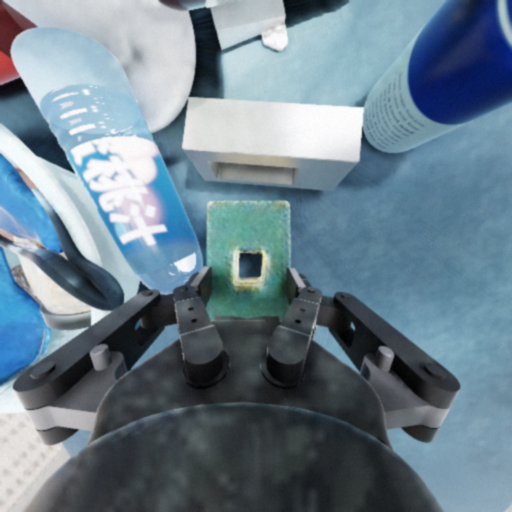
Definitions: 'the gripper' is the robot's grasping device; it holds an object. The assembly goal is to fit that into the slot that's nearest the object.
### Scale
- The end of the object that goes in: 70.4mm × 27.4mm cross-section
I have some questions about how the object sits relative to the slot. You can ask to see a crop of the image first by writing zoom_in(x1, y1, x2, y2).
zoom_in(110, 110, 360, 360)
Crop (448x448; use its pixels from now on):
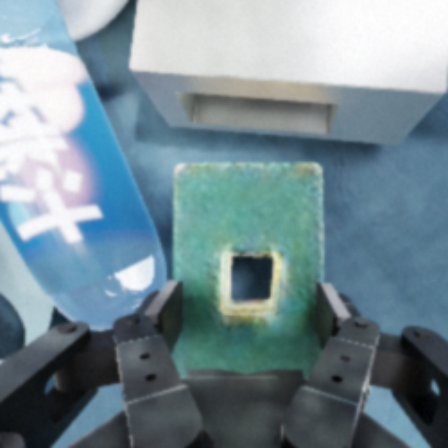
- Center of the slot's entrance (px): (258, 114)
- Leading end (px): (249, 168)
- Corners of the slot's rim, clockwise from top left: (175, 91), (339, 104), (328, 134), (191, 123)
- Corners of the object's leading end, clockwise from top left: (176, 160), (320, 160), (310, 174), (189, 174)
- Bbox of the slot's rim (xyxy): [175, 91, 339, 134]
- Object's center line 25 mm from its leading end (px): (249, 218)
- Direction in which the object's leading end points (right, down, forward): [0.00, -1.00, -0.04]
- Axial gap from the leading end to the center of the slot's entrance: 22.5 mm
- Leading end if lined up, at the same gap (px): (253, 161)
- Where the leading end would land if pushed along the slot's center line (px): (254, 124)
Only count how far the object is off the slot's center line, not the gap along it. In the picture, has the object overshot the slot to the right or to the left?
It has overshot to the left.
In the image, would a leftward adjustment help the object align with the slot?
No
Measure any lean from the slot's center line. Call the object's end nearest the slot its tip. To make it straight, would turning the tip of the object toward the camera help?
No
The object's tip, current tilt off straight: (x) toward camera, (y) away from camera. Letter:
x
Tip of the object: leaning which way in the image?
Left
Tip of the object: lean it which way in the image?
Right
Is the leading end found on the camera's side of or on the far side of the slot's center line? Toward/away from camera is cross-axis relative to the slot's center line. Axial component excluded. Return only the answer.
Far side
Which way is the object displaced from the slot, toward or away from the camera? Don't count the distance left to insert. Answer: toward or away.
away
